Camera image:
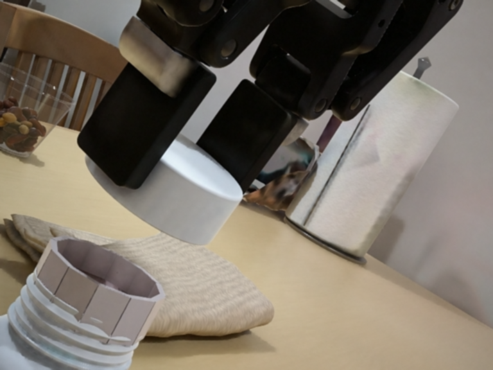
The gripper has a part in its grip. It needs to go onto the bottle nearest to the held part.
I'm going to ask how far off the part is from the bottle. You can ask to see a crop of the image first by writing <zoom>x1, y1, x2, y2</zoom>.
<zoom>0, 70, 280, 350</zoom>
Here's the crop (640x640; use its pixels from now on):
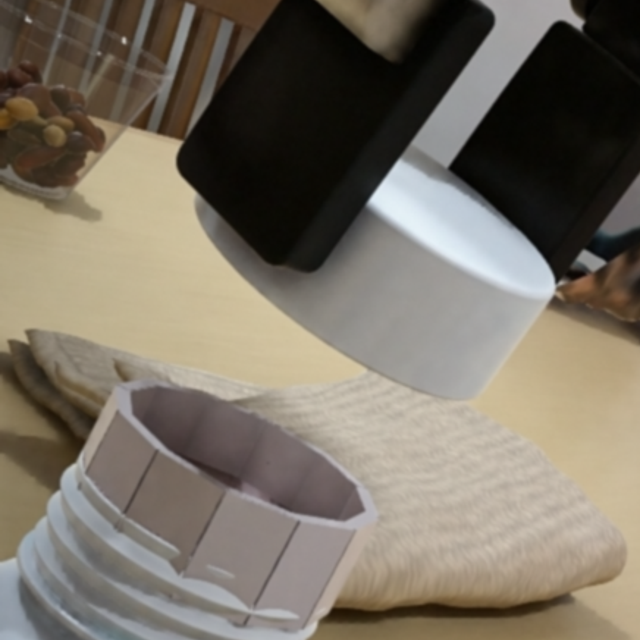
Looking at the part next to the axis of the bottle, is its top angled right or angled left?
right
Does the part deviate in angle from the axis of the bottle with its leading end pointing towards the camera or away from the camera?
away
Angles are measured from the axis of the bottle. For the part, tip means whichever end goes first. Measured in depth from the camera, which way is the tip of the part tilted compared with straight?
Away from the camera
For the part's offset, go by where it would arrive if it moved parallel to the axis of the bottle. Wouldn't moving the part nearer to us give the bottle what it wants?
No
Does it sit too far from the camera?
No.
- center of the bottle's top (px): (248, 450)
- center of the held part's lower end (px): (342, 291)
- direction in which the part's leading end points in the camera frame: [-0.58, 0.79, 0.20]
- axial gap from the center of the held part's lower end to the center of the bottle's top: 25.2 mm
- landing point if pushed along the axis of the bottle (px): (252, 461)
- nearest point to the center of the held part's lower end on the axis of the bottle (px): (336, 283)
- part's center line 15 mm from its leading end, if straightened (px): (396, 188)
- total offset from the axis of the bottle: 3.7 mm
